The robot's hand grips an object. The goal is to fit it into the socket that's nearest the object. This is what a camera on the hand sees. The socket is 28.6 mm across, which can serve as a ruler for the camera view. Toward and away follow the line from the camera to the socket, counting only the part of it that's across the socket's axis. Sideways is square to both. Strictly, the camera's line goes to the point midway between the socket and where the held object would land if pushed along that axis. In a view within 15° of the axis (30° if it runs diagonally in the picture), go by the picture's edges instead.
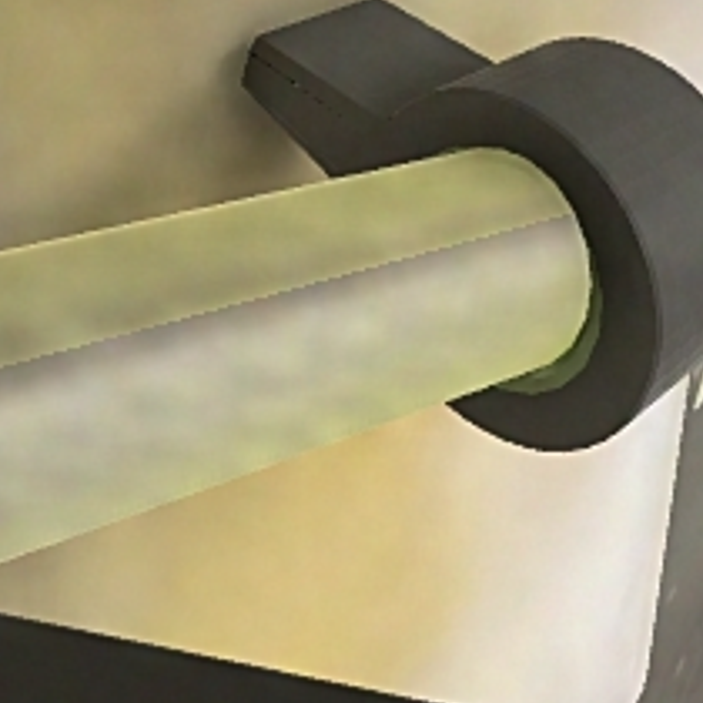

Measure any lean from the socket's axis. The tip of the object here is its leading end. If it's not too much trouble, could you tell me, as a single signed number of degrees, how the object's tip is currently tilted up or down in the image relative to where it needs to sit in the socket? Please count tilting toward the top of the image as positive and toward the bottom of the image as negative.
-10°

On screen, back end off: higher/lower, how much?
Higher, 10°

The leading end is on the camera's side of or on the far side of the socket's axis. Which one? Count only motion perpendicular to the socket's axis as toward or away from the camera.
camera's side

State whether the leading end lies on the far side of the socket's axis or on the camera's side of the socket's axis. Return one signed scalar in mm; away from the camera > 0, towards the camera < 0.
-5.1

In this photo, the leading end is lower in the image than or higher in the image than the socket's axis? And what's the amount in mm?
higher, 0.6 mm
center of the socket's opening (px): [492, 268]
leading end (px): [504, 256]
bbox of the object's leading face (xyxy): [424, 148, 593, 367]
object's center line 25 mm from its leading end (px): [369, 289]
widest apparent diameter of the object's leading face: 225 px
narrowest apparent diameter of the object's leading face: 161 px
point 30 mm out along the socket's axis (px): [344, 358]
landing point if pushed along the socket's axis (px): [515, 249]
